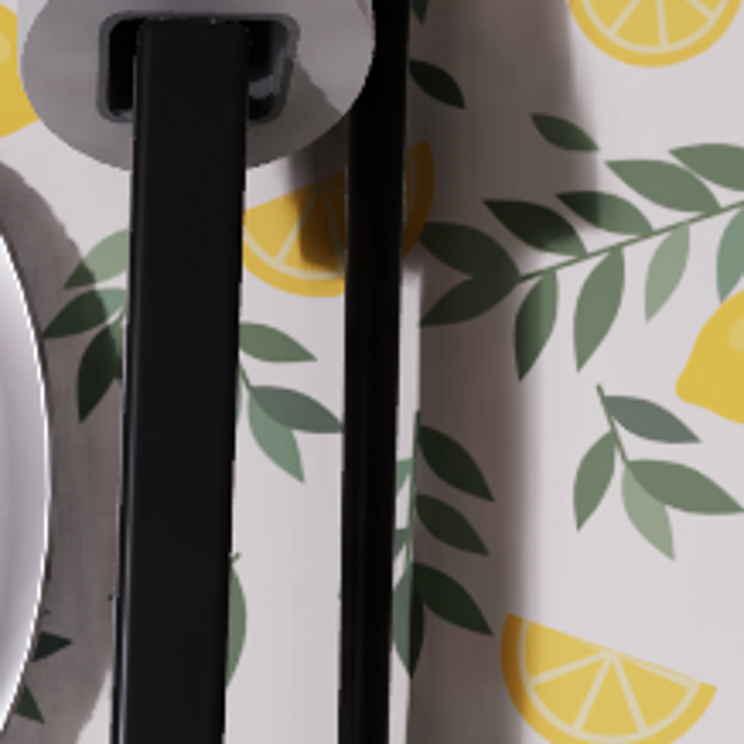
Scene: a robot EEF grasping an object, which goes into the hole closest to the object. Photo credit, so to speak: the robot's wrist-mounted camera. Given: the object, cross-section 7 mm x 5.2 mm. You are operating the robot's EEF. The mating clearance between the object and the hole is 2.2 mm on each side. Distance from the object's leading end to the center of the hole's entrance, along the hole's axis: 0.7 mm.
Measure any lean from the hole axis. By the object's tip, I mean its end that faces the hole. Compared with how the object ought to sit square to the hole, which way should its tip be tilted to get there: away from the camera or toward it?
Away from the camera
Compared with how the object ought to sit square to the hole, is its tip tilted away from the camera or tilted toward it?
Toward it
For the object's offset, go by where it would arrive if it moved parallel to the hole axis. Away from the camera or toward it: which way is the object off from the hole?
toward
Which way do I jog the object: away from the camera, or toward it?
away
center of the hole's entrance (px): (195, 71)
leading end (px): (192, 36)
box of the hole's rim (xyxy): [106, 17, 292, 119]
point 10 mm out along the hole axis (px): (199, 208)
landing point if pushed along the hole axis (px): (192, 25)
